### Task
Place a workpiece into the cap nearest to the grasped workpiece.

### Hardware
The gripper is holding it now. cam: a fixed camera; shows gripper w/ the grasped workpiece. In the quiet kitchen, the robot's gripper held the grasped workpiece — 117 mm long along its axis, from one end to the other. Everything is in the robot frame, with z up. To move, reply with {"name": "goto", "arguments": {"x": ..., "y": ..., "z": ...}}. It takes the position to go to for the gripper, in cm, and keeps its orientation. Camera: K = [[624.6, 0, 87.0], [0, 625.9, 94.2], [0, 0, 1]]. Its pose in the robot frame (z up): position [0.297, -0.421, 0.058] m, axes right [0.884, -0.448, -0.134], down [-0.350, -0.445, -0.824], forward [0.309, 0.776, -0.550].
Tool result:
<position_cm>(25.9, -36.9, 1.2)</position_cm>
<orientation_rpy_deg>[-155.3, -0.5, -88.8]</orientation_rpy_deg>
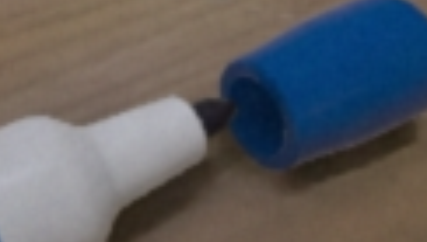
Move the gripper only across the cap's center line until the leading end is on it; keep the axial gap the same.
{"name": "goto", "arguments": {"x": 25.9, "y": -37.2, "z": 1.2}}
